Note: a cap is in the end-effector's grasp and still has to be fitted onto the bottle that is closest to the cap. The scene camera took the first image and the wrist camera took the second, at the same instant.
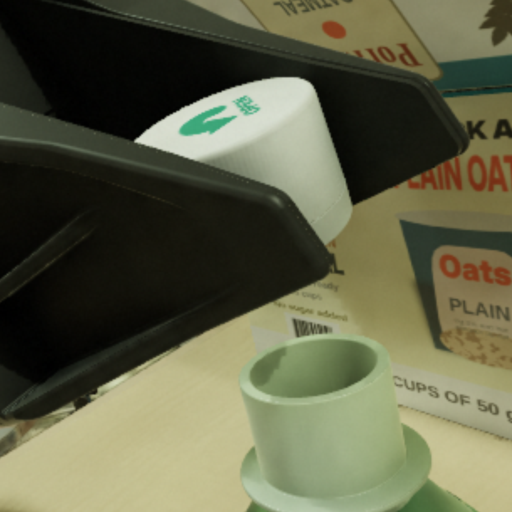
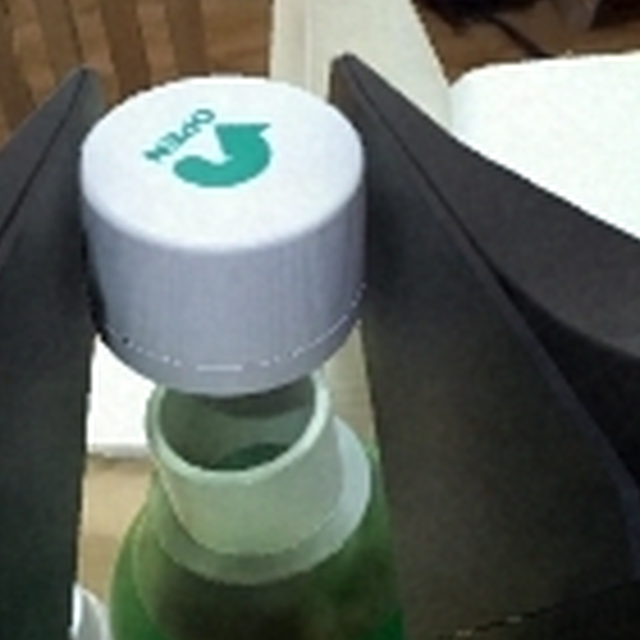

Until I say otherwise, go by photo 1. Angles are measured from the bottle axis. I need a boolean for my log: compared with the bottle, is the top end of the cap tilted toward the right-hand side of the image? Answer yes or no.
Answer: no
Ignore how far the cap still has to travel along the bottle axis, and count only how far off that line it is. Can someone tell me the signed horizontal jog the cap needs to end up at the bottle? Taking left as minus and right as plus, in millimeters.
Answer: +4.5 mm
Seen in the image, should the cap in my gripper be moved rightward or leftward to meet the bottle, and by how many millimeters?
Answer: Rightward, 4.5 mm
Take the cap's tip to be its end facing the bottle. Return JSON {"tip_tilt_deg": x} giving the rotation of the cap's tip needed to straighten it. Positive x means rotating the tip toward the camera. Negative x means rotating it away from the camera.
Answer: {"tip_tilt_deg": 7}
